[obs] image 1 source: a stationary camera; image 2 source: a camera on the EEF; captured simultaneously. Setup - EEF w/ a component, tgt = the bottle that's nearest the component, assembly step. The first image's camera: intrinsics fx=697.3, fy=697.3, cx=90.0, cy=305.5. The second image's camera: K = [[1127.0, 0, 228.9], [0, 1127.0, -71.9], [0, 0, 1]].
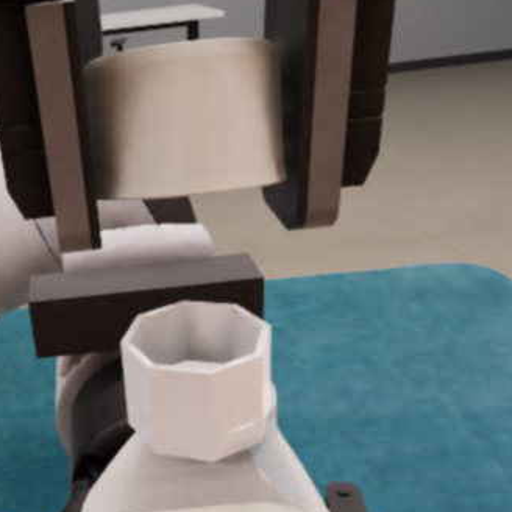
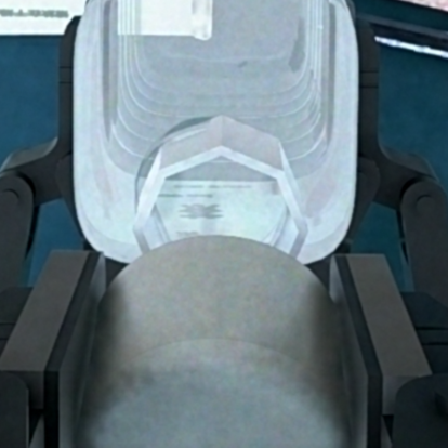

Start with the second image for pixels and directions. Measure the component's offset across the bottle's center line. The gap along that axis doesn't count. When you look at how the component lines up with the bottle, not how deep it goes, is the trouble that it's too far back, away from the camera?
Yes
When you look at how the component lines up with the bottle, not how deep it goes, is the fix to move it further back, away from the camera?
No
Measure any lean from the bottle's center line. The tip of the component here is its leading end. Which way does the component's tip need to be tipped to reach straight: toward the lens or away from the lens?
Away from the lens, by 13°.
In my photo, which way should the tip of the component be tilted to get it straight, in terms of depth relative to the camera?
Away from the camera
